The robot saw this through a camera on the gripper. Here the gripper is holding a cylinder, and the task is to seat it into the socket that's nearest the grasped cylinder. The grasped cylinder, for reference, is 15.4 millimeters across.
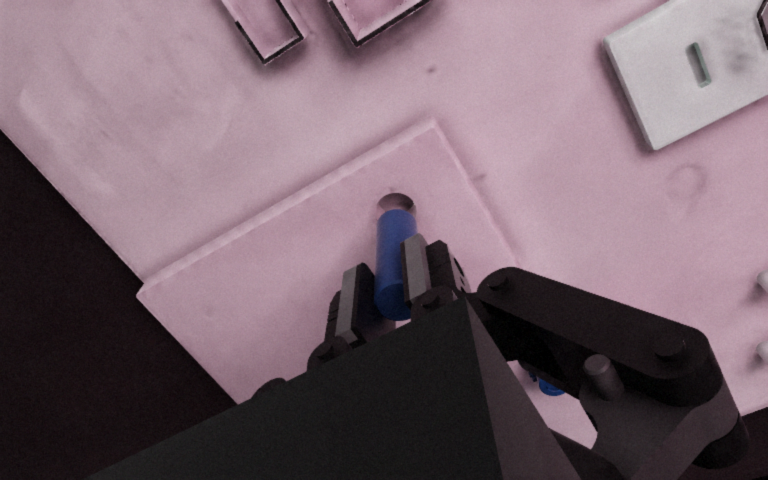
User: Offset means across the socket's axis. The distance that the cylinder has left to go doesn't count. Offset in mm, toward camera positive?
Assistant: 1.8 mm

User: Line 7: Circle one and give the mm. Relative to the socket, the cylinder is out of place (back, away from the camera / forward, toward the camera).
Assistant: Forward, toward the camera, 1.8 mm
